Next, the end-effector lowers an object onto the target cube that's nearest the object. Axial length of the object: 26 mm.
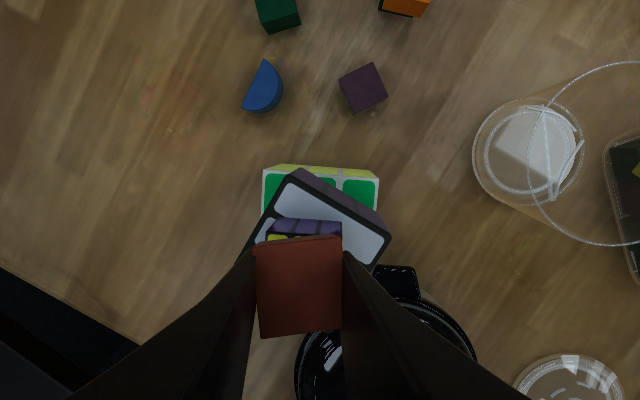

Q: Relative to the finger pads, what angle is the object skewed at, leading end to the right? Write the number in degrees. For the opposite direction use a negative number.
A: 0

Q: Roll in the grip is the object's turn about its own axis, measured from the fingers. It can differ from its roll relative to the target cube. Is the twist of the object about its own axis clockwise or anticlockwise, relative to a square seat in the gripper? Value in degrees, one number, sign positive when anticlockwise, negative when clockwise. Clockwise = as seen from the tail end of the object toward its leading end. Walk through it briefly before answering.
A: Across its leading end, its midline runs from x=262, y=278 to x=335, y=269
Square in the fingers, that would run from x=262, y=273 to x=335, y=274
So it's rolled about 8° anticlockwise
Answer: 8

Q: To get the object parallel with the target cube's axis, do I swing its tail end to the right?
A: No

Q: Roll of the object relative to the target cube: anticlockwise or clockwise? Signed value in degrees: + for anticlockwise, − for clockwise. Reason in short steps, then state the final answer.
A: Across its leading end, its midline runs from x=262, y=278 to x=335, y=269
Matched to the target cube, that would run from x=262, y=272 to x=335, y=275
So it's rolled about 10° anticlockwise
Answer: 10

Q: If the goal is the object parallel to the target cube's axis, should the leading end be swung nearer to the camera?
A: Yes

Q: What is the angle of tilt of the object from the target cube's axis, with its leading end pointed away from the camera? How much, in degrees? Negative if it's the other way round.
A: 13

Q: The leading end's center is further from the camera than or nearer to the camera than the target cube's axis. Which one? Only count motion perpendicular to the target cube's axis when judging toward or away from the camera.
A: Nearer

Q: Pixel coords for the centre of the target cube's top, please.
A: x=301, y=271

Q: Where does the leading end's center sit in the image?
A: x=299, y=274

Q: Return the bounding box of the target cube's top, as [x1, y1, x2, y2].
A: [262, 231, 342, 310]

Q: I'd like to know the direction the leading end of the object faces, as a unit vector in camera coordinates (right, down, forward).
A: [-0.08, 0.06, 1.00]

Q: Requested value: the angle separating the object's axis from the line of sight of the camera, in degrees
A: 8

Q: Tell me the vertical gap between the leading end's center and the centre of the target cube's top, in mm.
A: 9.2

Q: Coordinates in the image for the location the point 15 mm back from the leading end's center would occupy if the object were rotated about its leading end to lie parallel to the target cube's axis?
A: x=293, y=290

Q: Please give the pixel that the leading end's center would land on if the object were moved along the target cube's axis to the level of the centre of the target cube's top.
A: x=302, y=265
